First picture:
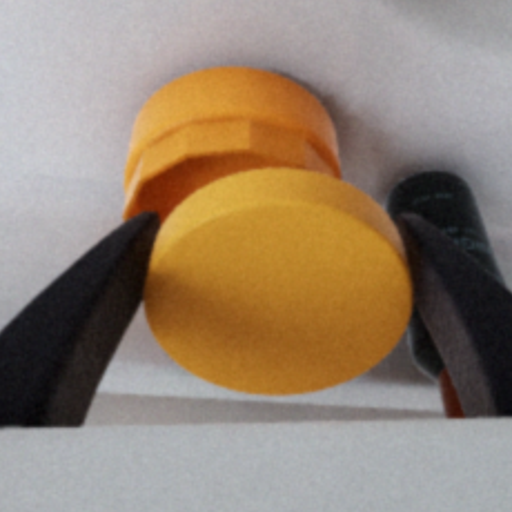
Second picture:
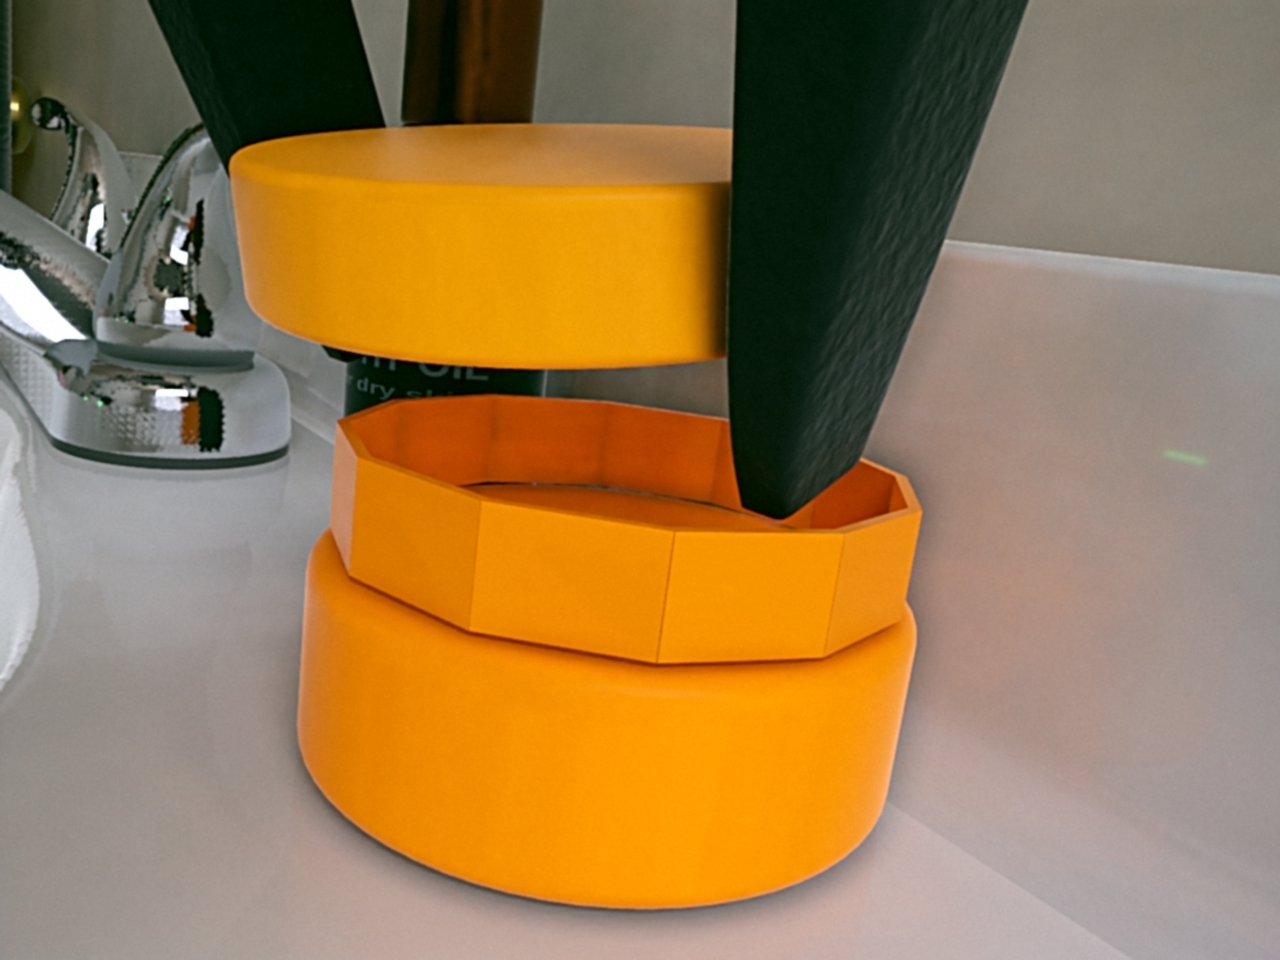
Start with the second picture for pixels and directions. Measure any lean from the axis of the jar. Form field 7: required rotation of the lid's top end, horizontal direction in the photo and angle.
Right, 6.9°
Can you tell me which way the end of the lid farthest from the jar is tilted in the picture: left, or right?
Left
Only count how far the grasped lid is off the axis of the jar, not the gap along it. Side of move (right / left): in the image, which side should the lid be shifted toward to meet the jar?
Right
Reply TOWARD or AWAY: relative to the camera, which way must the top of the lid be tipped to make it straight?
AWAY
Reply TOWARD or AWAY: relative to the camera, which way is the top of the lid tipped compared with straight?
TOWARD
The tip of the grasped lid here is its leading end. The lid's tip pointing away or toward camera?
away
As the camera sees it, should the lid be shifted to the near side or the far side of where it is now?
the near side
